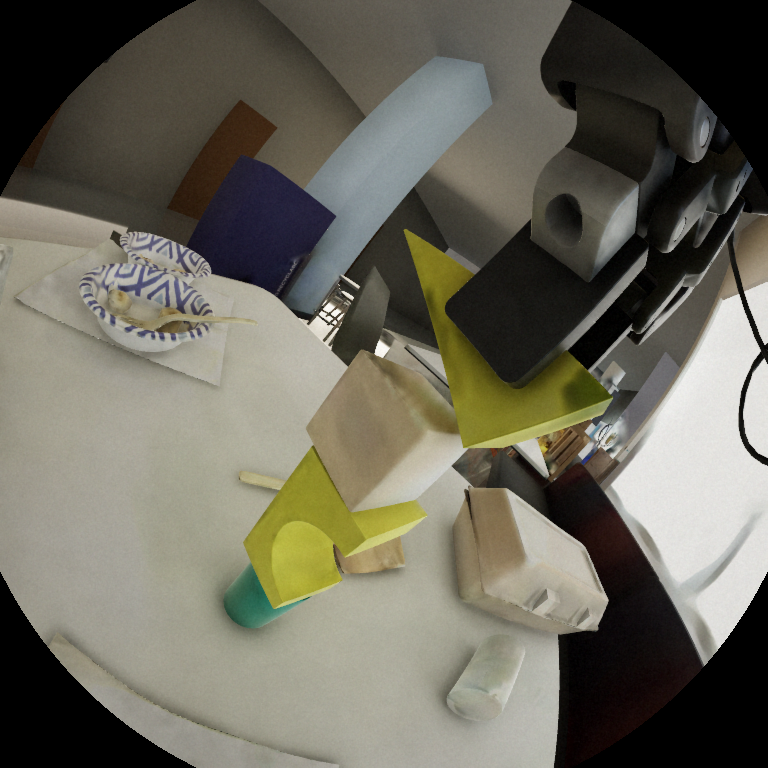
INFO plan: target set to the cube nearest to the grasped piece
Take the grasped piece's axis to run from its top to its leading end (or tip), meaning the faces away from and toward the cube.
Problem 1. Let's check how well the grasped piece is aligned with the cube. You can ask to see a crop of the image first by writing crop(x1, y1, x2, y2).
crop(310, 160, 710, 560)
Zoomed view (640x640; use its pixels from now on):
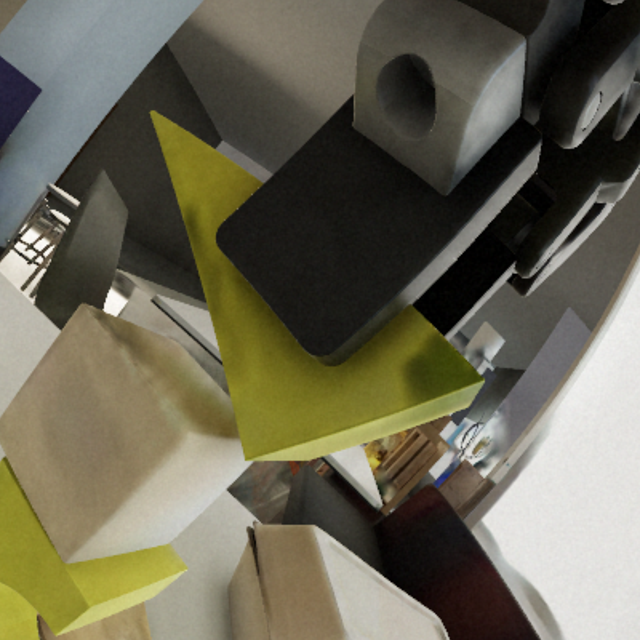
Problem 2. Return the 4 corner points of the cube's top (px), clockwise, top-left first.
(78,298), (177,340), (273,443), (192,435)
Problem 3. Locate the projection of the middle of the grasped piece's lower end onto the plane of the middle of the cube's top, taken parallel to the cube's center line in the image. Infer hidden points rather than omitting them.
(172,356)
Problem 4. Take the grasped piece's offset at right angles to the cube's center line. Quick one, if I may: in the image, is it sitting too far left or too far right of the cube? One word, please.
left
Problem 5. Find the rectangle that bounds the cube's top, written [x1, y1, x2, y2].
[78, 298, 273, 443]
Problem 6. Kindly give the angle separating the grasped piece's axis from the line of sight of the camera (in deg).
74
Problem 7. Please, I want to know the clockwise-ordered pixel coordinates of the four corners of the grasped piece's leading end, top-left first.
(148,111), (224,186), (308,460), (244,461)
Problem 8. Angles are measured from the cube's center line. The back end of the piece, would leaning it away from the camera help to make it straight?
Yes
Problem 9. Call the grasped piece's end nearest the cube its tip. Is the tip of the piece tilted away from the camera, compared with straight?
Yes
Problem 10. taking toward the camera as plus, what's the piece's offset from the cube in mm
-6 mm
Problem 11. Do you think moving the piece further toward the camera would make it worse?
No
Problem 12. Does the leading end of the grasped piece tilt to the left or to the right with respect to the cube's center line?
left
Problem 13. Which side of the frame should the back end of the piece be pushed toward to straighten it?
Left
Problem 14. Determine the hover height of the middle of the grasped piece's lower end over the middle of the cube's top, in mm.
17
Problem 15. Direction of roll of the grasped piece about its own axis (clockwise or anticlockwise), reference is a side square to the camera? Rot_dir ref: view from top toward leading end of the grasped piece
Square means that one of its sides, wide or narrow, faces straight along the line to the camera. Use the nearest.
clockwise
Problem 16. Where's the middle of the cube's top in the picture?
(183,375)
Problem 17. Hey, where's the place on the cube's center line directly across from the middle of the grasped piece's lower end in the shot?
(250,294)
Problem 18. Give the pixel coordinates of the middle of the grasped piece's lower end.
(234,280)
